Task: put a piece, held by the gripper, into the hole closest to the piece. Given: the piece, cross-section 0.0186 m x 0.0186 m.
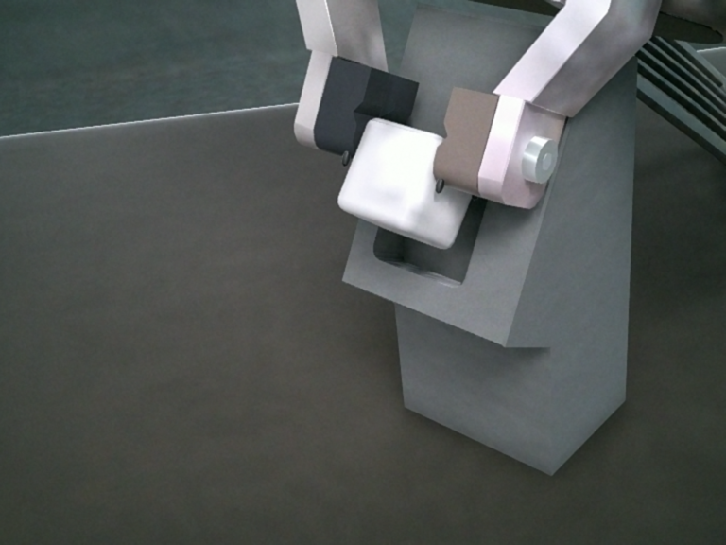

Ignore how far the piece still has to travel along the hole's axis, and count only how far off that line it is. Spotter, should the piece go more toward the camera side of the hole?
No
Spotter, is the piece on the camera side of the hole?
Yes
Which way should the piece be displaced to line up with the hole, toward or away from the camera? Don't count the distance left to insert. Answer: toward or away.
away
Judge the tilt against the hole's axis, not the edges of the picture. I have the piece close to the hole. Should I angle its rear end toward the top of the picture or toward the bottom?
Bottom
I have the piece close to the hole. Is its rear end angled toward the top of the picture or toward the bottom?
Top
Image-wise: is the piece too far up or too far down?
Too far up
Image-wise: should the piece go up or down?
Down
